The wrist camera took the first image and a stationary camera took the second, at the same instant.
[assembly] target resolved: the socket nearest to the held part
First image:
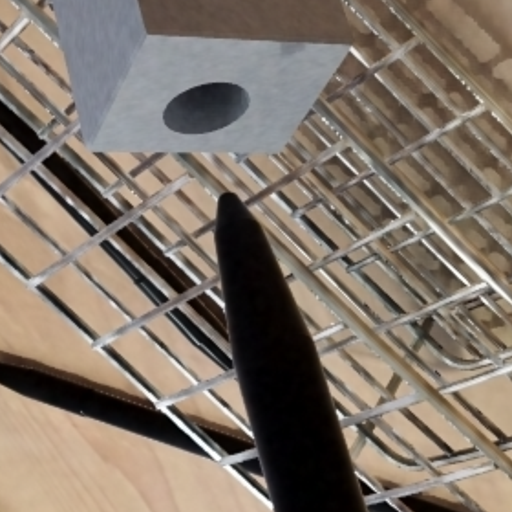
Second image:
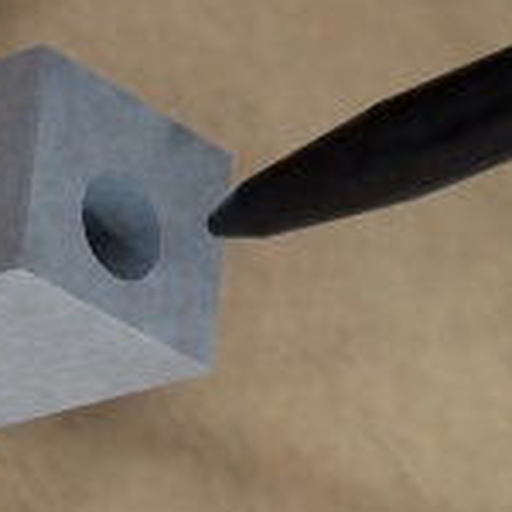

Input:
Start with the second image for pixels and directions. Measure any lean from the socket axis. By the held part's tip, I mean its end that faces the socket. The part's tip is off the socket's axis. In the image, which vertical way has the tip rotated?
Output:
Down
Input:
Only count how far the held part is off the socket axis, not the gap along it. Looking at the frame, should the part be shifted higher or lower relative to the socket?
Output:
Higher
